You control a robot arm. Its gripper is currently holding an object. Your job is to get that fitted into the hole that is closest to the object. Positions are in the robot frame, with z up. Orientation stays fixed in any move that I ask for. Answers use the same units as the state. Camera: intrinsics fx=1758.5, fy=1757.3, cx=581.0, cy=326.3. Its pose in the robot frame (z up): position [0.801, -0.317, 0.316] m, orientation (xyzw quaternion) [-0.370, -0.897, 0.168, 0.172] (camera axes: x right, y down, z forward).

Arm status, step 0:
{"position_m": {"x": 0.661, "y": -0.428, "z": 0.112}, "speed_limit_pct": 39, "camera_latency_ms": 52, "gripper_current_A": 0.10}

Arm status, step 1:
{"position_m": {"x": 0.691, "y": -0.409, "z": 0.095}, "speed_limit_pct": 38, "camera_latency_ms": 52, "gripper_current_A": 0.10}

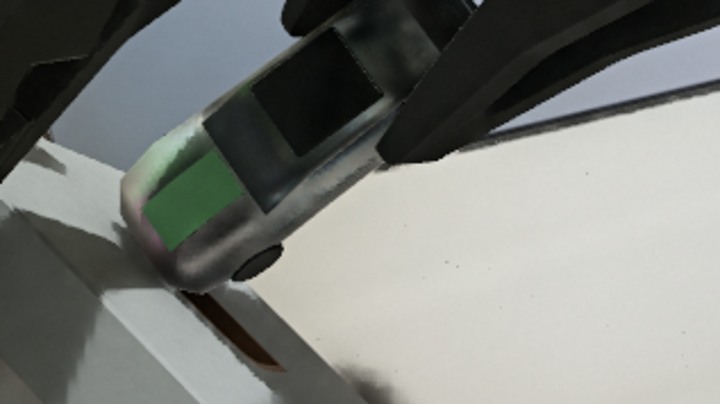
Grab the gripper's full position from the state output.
{"x": 0.691, "y": -0.409, "z": 0.095}
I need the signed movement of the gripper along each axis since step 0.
{"x": 0.030, "y": 0.019, "z": -0.017}
